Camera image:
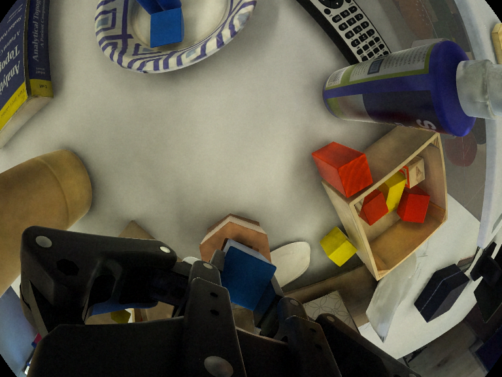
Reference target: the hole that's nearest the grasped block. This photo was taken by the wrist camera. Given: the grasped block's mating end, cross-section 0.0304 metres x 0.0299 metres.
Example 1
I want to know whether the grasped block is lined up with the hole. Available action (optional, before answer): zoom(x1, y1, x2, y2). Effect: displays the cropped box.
zoom(170, 220, 290, 340)
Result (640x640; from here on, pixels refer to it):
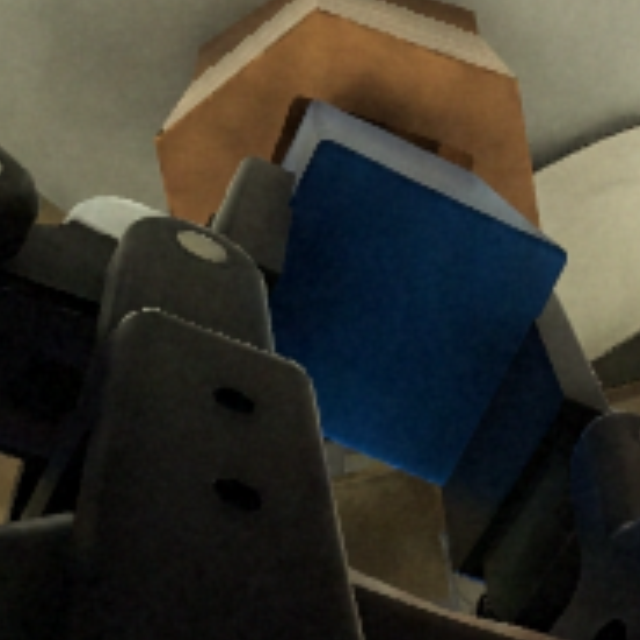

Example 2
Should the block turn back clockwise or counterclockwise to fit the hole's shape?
counterclockwise

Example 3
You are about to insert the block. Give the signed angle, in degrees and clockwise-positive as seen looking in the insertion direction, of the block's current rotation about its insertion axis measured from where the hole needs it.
+7°

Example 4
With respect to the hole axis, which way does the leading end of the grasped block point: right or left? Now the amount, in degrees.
Left, 2°

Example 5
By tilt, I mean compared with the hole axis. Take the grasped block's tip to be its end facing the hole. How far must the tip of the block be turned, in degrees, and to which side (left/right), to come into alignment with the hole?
2 degrees, right

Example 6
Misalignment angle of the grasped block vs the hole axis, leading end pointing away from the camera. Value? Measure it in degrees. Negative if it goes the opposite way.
8

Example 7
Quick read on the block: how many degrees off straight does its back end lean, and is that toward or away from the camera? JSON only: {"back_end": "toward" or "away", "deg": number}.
{"back_end": "toward", "deg": 8}

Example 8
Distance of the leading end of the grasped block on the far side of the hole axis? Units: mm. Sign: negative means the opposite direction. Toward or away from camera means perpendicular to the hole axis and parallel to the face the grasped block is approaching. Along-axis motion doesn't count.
0.4
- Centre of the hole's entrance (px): (354, 213)
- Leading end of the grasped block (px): (356, 220)
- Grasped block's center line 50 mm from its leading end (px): (380, 294)
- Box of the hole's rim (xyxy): [232, 91, 478, 325]
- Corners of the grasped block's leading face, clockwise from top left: (314, 94), (481, 176), (397, 340), (230, 261)
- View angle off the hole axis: 18°
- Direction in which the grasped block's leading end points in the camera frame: [-0.12, 0.18, 0.98]
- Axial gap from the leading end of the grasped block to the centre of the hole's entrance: 2.6 mm
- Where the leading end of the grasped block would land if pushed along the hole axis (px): (356, 215)
